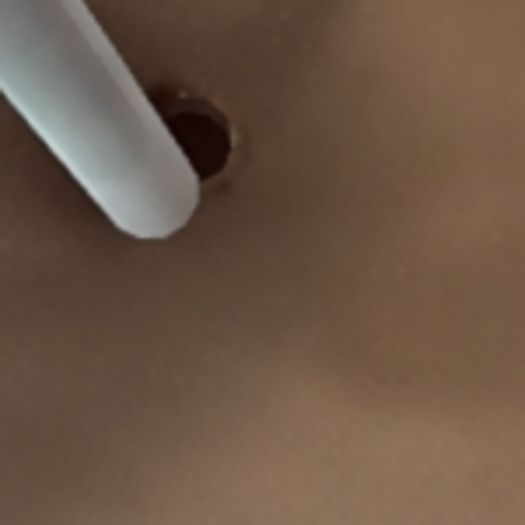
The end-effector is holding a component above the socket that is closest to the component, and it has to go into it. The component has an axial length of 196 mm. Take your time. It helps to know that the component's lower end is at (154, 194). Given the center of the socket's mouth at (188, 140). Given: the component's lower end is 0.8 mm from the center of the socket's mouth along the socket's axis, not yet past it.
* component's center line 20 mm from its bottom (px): (86, 104)
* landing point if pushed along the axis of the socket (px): (154, 197)
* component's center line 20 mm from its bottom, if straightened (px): (140, 120)

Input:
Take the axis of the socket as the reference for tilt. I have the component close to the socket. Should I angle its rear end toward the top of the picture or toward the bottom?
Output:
Bottom

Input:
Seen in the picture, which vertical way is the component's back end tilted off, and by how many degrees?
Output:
Up, 2°

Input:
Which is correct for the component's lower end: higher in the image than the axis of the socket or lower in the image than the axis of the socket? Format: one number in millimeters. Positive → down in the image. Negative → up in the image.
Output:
3.0

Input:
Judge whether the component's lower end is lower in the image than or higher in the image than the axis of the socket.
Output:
lower

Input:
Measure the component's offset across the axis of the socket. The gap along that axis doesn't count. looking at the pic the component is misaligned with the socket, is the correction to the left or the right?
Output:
to the right

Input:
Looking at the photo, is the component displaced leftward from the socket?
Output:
Yes

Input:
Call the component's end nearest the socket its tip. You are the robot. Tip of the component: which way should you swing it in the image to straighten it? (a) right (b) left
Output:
b

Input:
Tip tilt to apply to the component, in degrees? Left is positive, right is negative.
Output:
+7°
